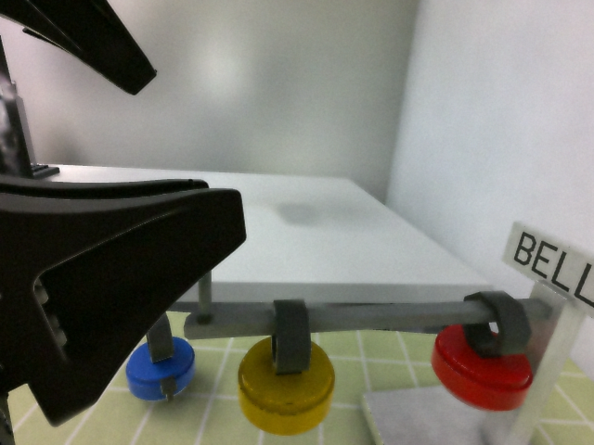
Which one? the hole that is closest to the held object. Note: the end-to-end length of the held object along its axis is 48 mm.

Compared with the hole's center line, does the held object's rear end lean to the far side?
Yes
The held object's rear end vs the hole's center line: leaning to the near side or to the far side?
Far side
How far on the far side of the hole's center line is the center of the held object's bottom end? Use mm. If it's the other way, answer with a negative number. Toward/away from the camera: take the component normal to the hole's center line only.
0.3
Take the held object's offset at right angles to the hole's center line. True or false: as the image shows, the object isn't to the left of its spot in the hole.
True
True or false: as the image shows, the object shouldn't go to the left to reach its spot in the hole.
False
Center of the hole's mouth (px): [204, 319]
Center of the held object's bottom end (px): [205, 314]
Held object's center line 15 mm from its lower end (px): [205, 282]
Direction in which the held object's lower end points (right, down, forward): [-0.06, 0.96, 0.27]
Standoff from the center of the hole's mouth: 2.0 mm
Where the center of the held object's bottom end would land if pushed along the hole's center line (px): [205, 318]
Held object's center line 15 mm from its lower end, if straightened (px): [204, 283]
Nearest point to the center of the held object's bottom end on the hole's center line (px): [204, 315]
